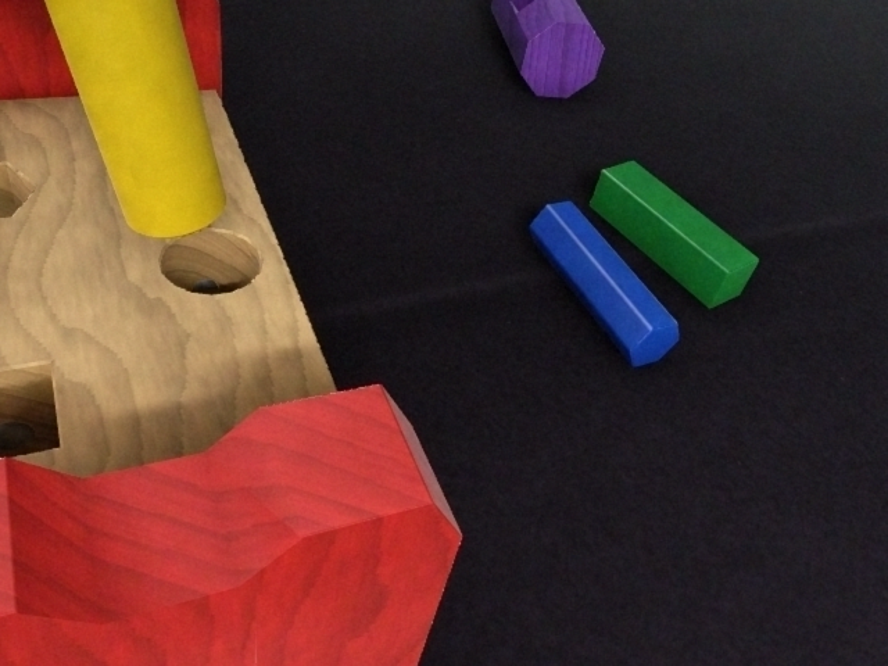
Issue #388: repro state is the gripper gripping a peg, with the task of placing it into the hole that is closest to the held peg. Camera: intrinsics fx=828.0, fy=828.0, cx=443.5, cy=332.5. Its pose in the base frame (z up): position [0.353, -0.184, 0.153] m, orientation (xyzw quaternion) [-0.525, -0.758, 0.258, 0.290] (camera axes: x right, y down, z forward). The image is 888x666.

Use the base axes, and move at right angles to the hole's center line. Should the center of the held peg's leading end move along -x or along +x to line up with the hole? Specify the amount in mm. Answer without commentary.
2 mm -x
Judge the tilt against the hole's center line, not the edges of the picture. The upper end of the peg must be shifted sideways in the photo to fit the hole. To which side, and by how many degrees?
Right, 11°
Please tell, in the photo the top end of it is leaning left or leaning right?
left
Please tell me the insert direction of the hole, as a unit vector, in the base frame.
[0.00, 0.00, -1.00]
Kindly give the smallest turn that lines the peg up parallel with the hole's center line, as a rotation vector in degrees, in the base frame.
[-11, -3, 0]
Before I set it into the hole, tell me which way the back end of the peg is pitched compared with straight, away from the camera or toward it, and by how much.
Away from the camera by 3°
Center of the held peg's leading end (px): x=177, y=211
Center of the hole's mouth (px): x=211, y=260
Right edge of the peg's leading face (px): x=227, y=203
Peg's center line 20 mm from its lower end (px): x=141, y=96
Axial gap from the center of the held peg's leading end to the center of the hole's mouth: 10 mm
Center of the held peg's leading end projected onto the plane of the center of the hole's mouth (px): x=181, y=260
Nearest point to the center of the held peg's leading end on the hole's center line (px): x=209, y=211
